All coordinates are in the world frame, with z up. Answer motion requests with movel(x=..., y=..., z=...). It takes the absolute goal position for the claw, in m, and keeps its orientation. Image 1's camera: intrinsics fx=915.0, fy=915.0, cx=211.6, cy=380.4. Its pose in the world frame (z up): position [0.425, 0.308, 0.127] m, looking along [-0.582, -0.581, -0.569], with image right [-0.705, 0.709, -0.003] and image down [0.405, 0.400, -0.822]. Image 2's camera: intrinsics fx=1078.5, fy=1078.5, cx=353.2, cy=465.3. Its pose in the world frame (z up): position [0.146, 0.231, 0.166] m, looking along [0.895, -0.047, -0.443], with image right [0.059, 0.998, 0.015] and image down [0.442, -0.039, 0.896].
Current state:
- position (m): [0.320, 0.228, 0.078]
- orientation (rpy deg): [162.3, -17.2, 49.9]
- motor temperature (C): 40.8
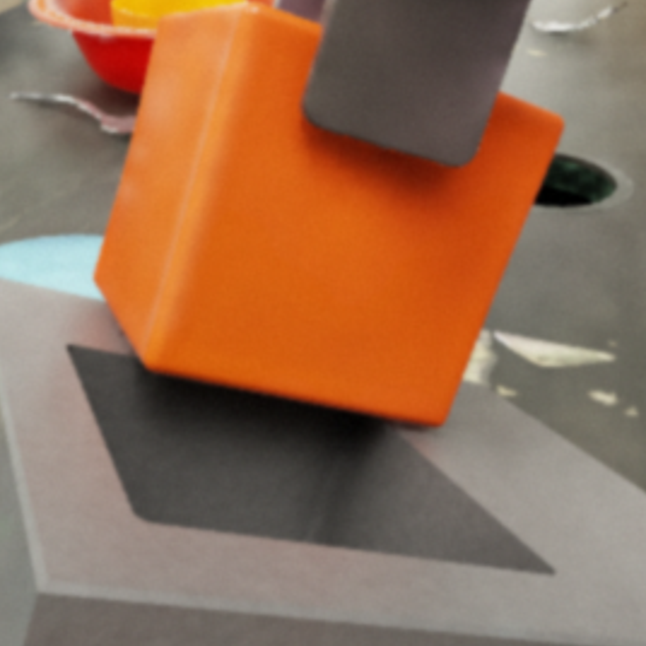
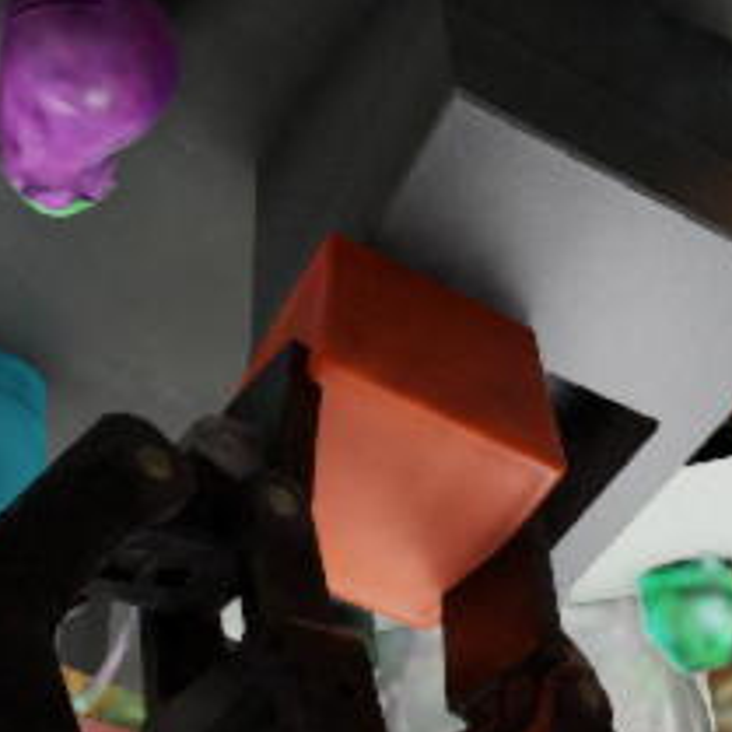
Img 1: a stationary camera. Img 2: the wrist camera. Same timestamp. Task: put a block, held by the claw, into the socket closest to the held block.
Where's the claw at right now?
[0.320, 0.228, 0.078]

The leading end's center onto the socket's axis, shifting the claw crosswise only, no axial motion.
movel(x=0.344, y=0.256, z=0.089)

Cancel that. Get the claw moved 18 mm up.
movel(x=0.320, y=0.228, z=0.096)
